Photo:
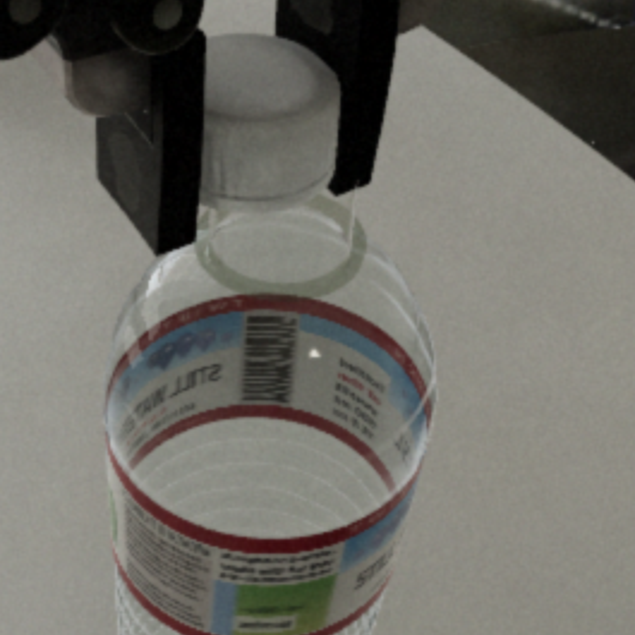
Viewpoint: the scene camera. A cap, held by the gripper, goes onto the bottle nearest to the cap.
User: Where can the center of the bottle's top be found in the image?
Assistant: (280, 236)
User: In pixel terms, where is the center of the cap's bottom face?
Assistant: (245, 156)
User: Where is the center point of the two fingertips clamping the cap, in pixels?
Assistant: (238, 187)
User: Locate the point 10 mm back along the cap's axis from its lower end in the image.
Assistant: (248, 102)
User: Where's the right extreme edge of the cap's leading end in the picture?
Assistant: (335, 162)
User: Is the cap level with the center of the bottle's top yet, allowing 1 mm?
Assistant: No
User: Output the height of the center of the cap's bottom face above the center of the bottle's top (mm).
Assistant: 18.6 mm
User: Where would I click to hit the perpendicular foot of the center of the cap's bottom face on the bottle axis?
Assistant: (284, 144)
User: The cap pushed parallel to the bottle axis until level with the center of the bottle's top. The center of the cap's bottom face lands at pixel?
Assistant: (243, 249)
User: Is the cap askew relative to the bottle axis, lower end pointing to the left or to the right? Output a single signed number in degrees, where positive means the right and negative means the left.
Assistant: -2
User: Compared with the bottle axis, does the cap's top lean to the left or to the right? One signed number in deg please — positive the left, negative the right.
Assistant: -2
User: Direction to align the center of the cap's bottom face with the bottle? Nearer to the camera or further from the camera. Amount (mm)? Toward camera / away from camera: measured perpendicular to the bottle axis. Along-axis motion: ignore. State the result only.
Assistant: Further, 3.8 mm
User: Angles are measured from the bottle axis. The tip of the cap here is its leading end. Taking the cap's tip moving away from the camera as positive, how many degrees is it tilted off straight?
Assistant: 2°
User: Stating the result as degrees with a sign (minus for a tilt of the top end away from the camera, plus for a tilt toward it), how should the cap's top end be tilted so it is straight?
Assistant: -2°
